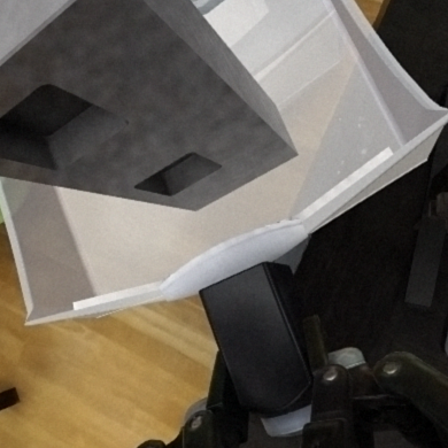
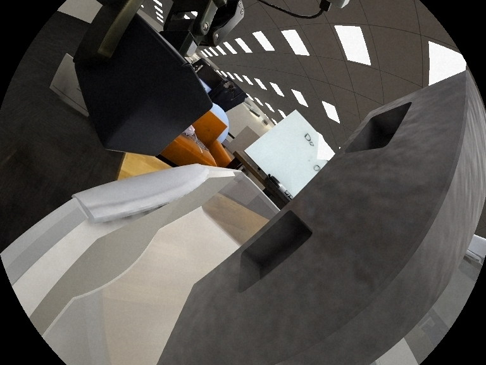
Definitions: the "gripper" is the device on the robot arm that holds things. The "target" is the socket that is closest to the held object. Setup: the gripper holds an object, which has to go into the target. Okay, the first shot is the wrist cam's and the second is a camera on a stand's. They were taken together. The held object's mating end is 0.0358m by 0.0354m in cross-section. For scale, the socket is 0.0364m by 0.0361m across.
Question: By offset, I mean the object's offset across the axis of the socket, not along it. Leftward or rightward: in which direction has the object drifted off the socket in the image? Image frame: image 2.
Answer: Rightward

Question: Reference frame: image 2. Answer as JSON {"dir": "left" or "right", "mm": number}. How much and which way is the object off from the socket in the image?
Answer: {"dir": "right", "mm": 5}

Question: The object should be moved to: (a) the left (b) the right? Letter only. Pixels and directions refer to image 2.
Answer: a

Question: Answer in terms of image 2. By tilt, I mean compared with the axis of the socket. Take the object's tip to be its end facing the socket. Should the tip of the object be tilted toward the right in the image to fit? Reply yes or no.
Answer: yes

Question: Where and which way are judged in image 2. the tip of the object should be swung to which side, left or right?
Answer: right

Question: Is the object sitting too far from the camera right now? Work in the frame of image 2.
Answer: No

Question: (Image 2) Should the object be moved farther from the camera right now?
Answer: Yes
